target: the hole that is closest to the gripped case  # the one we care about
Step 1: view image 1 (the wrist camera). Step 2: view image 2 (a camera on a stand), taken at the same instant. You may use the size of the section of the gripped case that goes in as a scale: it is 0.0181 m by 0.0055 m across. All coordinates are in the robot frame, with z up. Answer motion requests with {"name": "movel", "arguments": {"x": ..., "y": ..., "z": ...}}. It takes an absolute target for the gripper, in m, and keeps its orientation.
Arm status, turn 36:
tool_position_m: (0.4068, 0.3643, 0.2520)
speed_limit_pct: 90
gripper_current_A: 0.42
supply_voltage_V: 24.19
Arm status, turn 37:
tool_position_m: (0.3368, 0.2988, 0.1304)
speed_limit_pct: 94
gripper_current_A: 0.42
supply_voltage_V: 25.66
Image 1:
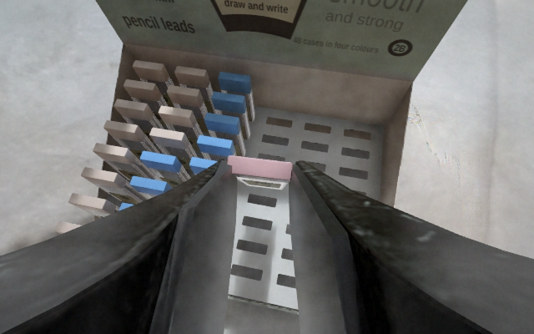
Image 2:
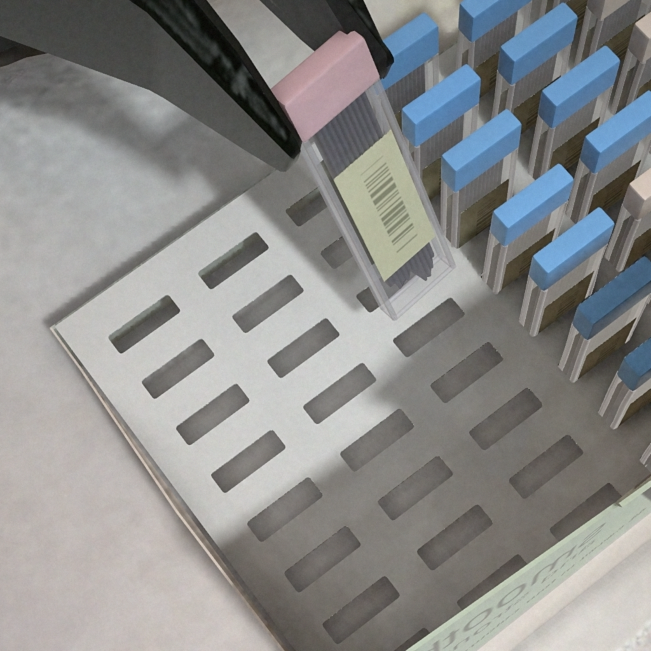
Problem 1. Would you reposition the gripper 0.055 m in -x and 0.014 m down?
{"name": "movel", "arguments": {"x": 0.2818, "y": 0.2988, "z": 0.1164}}
